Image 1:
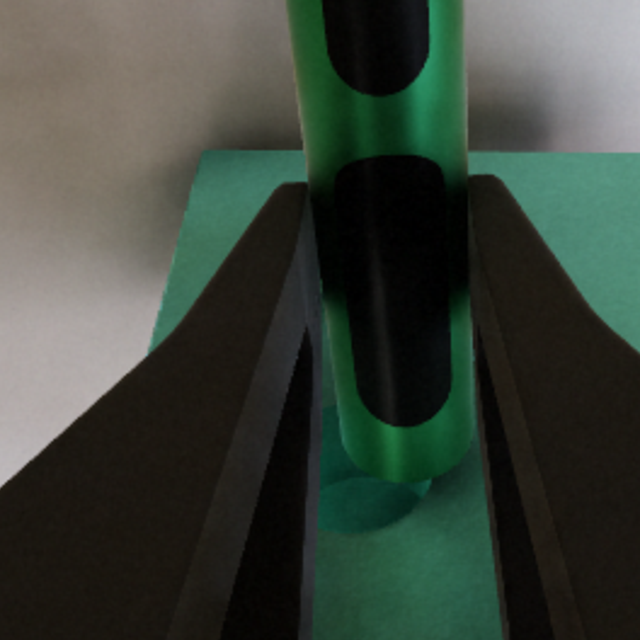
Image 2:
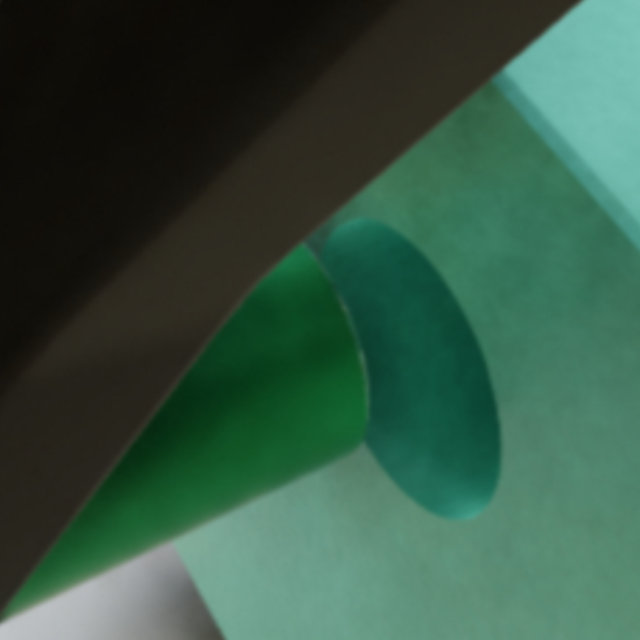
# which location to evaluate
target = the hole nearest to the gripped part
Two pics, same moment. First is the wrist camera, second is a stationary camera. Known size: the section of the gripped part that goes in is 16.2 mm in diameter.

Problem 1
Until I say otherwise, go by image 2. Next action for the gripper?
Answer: Move the gripped part 4.3 mm toward the bottom of the picture and 5.7 mm nearer to the camera. Then guide it straight in.
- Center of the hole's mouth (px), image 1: (354, 464)
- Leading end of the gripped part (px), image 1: (407, 432)
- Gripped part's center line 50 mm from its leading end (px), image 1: (383, 104)
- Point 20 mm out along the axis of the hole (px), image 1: (341, 355)
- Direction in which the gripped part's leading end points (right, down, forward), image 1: [0.05, 0.73, 0.68]
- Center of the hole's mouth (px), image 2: (401, 370)
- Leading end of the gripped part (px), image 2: (307, 335)
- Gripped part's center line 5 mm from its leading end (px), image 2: (239, 364)
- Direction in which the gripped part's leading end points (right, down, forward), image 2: [0.81, -0.29, 0.51]
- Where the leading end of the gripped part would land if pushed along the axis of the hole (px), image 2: (338, 323)
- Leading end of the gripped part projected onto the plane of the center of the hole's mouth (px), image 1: (408, 444)
